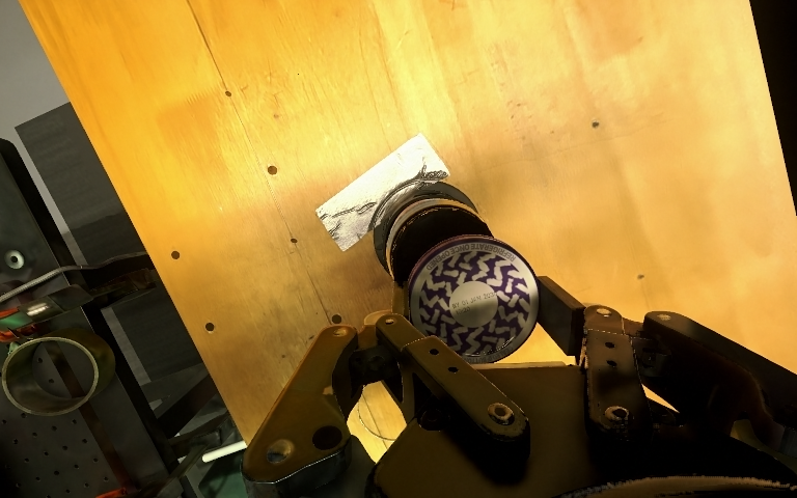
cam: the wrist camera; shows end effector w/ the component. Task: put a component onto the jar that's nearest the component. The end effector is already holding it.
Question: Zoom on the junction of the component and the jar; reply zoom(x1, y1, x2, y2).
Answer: zoom(290, 160, 600, 470)
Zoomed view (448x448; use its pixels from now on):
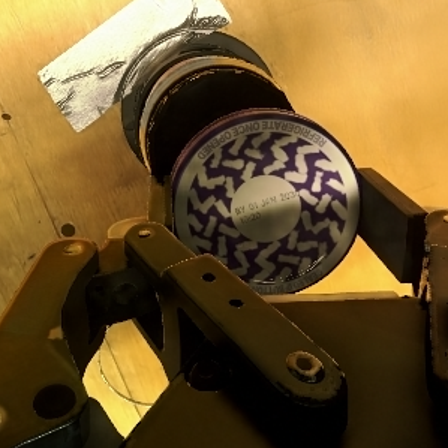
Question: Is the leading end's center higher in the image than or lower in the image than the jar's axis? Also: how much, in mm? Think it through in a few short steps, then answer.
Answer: Leading end at [260, 201], jar at [226, 150]
Gap along the axis ≈ 13.9 mm
Pushed straight on, it lands at [253, 190]
Its miss has a component of 39.7 px down in the image
Scale that way ≈ 2.53 px/mm
Offset = 39.7 / 2.53 = 15.7 mm
Final answer: lower, 15.7 mm
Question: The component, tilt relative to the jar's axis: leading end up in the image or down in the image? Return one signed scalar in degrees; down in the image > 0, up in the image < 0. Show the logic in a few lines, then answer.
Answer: Leading end at [260, 201]
10 mm back along its center line: [266, 210]
If it were straight, that would be at [266, 210]
The difference has a component of 0.6 px down in the image
At about 2.86 px/mm, that's 0.6 / 2.86 = 0.2 mm
Its rear end leans asin(0.2 / 10) = 1° that way, so its leading end points up in the image
Final answer: -1
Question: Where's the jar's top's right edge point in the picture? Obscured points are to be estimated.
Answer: [306, 150]
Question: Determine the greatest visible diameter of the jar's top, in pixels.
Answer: 159 px
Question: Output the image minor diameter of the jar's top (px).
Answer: 152 px
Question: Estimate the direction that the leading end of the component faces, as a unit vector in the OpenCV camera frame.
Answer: [0.02, -0.17, 0.99]
